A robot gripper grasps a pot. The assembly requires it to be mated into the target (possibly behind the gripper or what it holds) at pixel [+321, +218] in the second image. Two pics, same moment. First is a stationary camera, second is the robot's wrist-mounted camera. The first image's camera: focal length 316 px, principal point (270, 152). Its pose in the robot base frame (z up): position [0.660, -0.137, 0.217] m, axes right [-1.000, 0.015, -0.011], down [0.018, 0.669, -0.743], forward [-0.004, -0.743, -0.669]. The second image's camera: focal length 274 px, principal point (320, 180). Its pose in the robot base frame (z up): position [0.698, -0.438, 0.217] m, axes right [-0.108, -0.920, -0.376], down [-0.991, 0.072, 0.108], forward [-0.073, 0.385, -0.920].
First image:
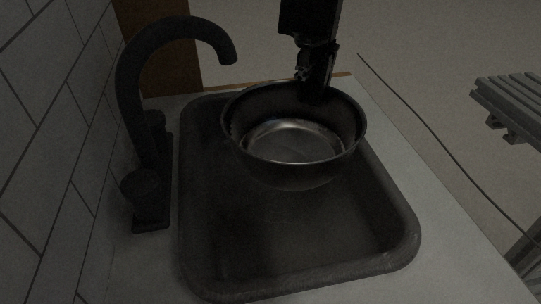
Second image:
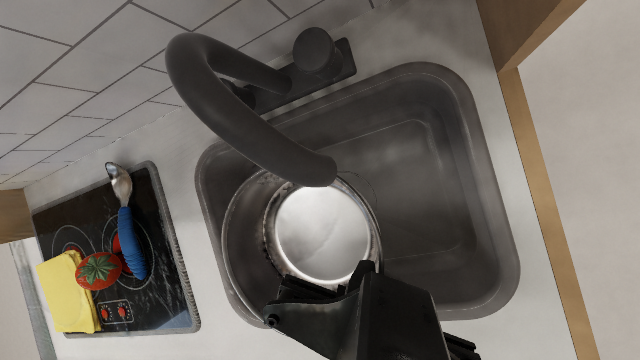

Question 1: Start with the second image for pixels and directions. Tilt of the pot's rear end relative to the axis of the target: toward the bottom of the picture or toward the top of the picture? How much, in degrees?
0 degrees
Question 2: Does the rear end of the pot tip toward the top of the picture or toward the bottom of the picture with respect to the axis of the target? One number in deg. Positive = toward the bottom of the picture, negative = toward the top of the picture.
0
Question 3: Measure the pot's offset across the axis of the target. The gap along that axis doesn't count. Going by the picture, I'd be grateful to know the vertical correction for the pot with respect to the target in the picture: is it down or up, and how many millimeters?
Up, 12.6 mm
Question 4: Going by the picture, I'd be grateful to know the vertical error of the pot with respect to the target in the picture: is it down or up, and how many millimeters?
Down, 12.6 mm
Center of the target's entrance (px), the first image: (277, 154)
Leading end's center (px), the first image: (291, 156)
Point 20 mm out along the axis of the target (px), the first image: (277, 138)
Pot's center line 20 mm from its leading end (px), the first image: (291, 139)
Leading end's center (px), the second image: (319, 233)
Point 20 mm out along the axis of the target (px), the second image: (311, 224)
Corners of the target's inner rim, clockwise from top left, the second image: (193, 160), (445, 60), (515, 305), (239, 322)
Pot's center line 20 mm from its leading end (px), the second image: (309, 241)
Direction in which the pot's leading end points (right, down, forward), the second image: [0.37, -0.10, 0.92]
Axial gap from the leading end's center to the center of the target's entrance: 0.3 mm
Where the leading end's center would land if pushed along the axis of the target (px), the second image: (319, 233)
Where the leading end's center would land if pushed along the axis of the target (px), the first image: (291, 156)
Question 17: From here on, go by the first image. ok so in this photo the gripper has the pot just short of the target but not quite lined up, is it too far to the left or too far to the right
too far to the right
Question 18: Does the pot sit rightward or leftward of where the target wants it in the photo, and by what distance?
Rightward, 12.5 mm
